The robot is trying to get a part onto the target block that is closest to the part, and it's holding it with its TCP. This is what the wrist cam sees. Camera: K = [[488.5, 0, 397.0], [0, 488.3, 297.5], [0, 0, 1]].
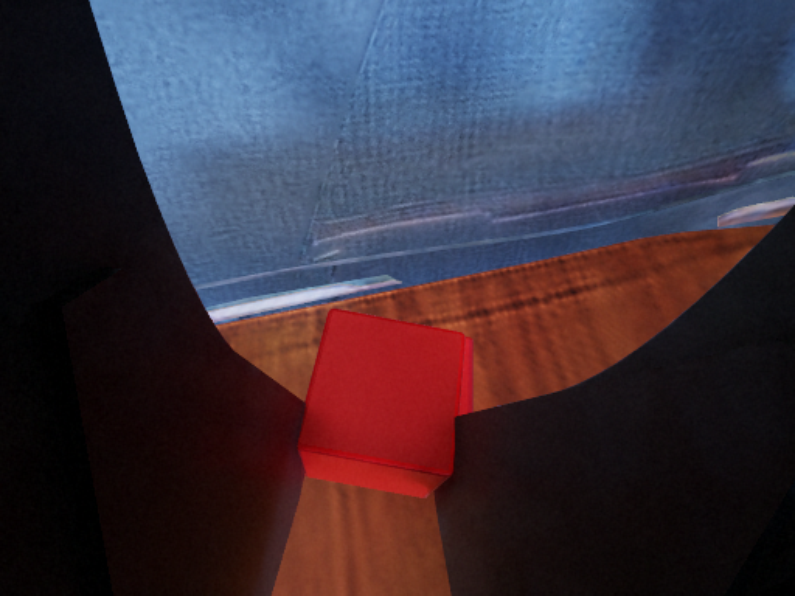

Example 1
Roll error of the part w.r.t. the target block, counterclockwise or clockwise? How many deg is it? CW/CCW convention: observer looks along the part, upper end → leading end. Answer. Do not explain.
clockwise, 4 degrees
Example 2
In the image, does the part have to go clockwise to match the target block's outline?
No.
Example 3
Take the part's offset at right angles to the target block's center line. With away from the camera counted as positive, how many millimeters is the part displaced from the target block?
-16.3 mm
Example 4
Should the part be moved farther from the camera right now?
Yes
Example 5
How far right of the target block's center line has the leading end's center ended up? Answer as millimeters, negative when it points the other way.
-14.0
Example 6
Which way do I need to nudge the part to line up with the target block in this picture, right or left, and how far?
Right, 14.0 mm
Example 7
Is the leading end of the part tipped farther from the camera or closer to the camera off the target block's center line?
farther
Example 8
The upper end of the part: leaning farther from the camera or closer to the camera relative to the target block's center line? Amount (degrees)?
closer, 5 degrees
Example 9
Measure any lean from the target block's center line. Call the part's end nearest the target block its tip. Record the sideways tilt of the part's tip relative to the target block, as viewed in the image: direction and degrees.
Left, 9°
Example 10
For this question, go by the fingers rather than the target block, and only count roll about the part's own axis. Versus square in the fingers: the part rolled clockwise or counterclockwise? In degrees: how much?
clockwise, 5 degrees
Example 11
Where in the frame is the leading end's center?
(376, 425)
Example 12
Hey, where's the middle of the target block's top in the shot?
(422, 378)
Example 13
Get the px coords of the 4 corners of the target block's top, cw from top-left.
(377, 331), (473, 335), (473, 432), (366, 425)
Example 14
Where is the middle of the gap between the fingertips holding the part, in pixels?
(369, 433)
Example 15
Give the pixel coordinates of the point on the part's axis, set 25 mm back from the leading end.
(384, 391)
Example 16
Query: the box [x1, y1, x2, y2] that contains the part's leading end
[301, 359, 441, 499]
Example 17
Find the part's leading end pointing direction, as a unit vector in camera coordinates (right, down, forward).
[-0.11, 0.49, 0.86]
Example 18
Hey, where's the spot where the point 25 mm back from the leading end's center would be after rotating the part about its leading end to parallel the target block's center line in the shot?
(363, 385)
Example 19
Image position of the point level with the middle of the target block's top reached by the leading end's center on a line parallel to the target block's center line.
(381, 442)
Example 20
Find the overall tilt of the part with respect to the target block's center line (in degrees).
10 degrees
